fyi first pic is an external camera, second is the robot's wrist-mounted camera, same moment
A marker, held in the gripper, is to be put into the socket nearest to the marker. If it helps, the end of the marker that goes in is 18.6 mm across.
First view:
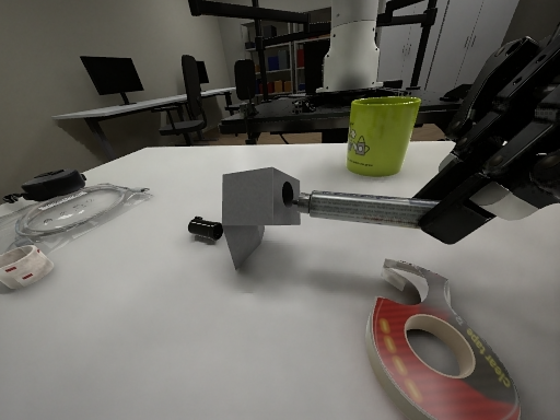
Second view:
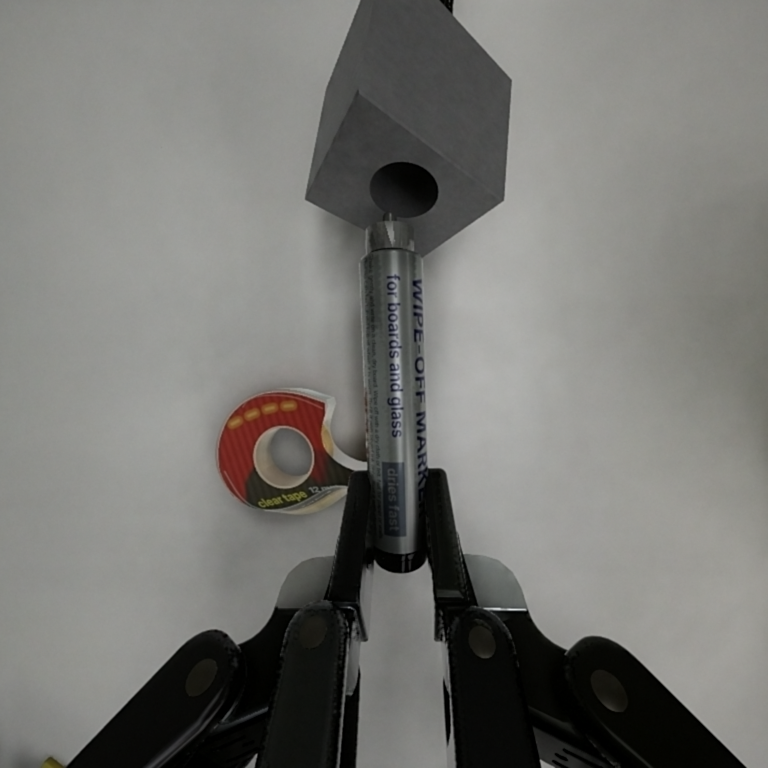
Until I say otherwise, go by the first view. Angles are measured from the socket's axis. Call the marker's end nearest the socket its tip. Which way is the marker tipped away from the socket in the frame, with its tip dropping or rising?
rising

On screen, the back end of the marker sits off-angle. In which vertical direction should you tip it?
Up

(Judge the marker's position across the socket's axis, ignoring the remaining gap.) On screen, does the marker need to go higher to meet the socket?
Yes

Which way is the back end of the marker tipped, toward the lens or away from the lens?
Away from the lens

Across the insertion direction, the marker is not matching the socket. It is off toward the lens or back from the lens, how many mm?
Toward the lens, 1.7 mm.

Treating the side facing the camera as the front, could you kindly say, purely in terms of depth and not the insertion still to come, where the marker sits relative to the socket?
In front of it

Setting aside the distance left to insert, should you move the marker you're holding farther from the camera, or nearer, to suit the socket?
Farther
